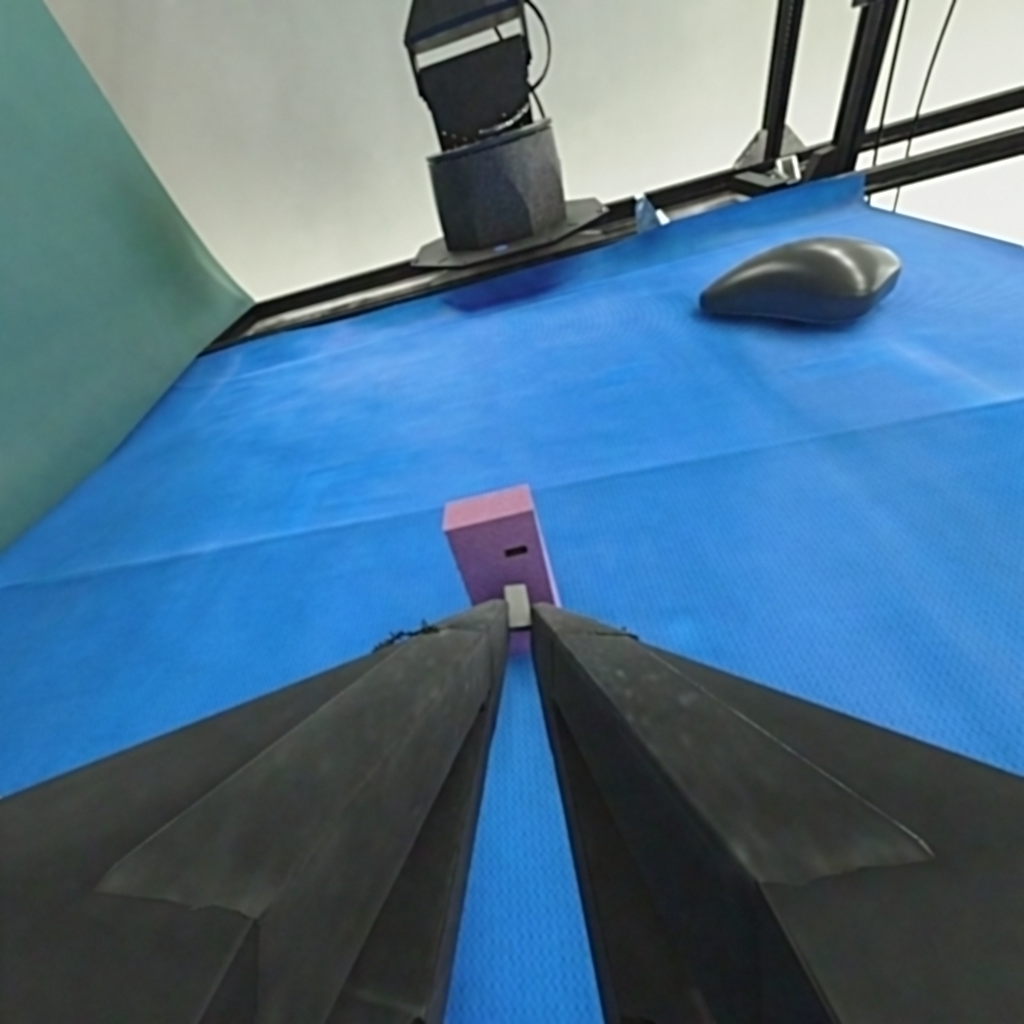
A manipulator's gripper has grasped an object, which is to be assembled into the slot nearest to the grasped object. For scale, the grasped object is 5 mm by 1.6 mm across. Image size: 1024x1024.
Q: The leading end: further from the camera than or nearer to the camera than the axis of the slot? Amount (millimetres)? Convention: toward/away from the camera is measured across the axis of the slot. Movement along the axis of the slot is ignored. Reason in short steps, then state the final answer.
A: Leading end at (514, 588), slot at (515, 551)
Gap along the axis ≈ 8.2 mm
Pushed straight in, it lands at (511, 566)
Its miss has a component of 14.7 px further from the camera
Scale that way ≈ 3.27 px/mm
Offset = 14.7 / 3.27 = 4.5 mm
So: Further, 4.5 mm
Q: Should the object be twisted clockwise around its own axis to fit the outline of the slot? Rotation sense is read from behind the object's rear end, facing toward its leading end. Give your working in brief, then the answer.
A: Across its leading end, its midline runs from (503, 589) to (525, 587)
Matched to the slot, that would run from (504, 590) to (524, 585)
So it's rolled about 11° clockwise
So: No
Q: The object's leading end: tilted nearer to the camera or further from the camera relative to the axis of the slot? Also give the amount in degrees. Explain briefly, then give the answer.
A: If it were straight, the object would be seen about 40° from end-on
It's seen about 40° from end-on
Its rear end leans 40 - 40 = 0°
So: 0°
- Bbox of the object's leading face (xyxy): [503, 584, 525, 591]
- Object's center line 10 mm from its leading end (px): (519, 618)
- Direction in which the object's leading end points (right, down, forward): [-0.09, -0.49, 0.87]
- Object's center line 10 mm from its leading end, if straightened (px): (518, 618)
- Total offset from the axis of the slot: 4.7 mm
